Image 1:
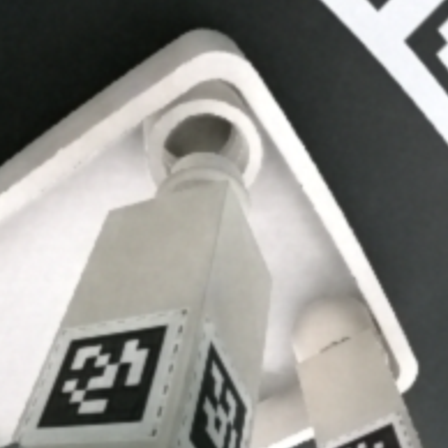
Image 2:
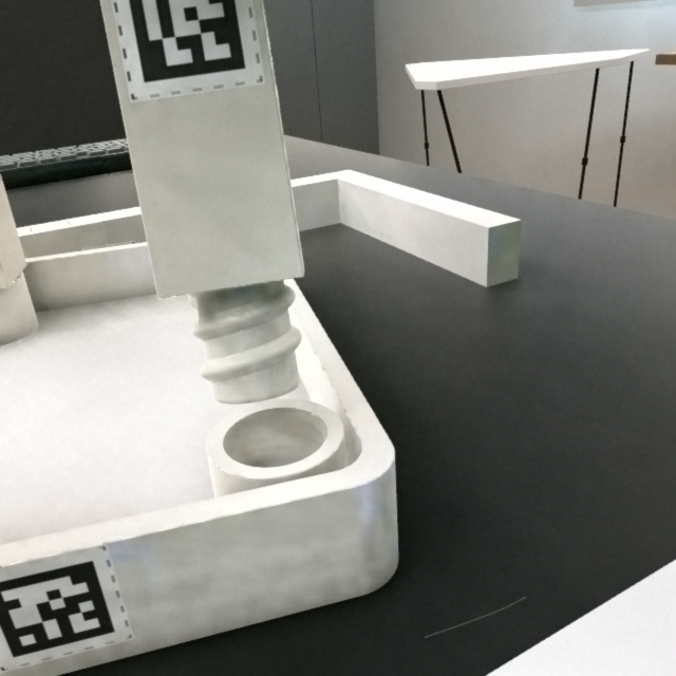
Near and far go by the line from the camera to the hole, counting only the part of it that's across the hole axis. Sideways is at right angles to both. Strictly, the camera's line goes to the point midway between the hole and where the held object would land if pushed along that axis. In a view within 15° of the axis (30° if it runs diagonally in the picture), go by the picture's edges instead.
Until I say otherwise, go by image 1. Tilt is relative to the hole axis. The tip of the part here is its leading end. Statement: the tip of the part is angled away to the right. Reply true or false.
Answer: true
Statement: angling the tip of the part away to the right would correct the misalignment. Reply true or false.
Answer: false
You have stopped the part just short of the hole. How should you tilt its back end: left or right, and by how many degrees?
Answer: Right, 16°
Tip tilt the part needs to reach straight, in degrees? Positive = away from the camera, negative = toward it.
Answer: +6°
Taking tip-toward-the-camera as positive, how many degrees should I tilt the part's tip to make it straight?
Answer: -6 degrees
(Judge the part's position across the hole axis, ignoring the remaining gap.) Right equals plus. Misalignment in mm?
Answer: -1.7 mm
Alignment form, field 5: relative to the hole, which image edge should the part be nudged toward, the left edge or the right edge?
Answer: Right edge
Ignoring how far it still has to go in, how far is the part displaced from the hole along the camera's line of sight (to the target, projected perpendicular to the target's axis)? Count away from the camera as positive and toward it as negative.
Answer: +3.1 mm
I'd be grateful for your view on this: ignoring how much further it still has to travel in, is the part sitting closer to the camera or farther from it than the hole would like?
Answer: farther
